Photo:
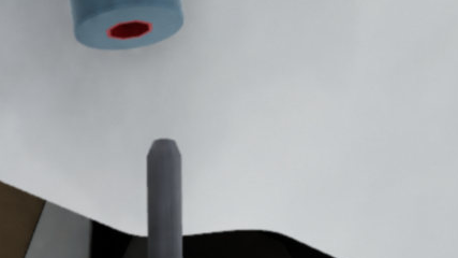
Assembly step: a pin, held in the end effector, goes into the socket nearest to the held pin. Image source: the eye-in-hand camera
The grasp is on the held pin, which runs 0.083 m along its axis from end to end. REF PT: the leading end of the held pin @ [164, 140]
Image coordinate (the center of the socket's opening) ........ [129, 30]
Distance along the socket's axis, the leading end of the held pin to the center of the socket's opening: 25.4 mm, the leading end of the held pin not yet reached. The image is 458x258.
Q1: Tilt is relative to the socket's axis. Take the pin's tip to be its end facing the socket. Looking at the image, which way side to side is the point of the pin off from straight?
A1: Right

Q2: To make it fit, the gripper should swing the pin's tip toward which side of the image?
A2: Left

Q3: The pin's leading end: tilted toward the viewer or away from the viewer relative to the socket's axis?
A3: Away

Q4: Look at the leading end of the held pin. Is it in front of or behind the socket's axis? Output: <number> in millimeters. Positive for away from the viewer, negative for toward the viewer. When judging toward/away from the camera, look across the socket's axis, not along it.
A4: 0.1

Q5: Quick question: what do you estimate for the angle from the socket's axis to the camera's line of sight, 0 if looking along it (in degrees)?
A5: 70

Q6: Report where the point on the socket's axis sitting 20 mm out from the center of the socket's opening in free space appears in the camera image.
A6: [142, 119]

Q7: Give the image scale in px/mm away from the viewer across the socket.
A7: 1.6

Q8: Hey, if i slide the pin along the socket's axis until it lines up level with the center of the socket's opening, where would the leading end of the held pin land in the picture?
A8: [148, 27]

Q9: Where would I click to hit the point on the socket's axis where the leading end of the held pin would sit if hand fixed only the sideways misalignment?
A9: [145, 143]

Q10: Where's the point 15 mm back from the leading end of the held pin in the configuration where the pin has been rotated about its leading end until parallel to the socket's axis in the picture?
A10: [173, 204]
